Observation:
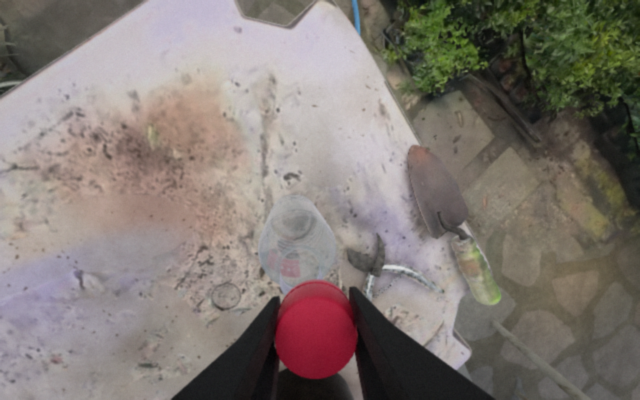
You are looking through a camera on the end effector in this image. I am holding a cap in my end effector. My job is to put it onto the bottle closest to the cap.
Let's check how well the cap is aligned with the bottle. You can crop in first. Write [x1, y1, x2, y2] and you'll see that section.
[220, 220, 360, 360]
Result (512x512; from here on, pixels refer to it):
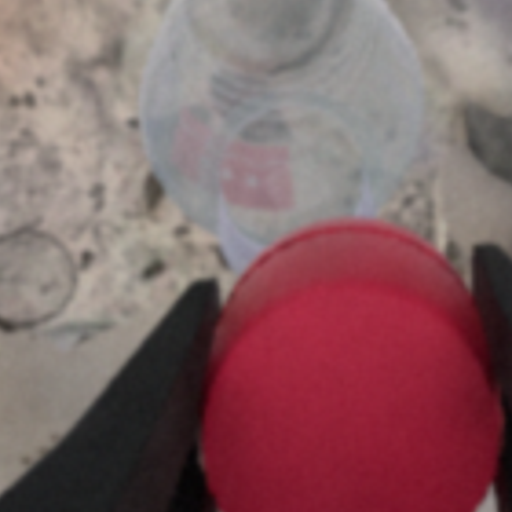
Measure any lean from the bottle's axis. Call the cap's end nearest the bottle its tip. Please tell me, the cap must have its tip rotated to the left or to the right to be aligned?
To the left.
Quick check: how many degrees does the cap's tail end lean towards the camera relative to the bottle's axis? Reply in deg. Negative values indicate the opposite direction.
+7.1
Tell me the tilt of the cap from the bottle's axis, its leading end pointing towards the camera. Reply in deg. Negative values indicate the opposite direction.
-7.1
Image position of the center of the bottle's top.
[297, 223]
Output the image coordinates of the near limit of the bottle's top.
[286, 147]
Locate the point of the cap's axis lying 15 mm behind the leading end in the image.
[350, 420]
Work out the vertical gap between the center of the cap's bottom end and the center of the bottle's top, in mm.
34 mm
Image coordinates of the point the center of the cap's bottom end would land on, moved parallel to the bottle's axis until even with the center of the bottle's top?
[326, 218]
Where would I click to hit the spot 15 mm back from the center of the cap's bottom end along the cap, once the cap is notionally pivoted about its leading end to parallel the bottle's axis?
[366, 435]
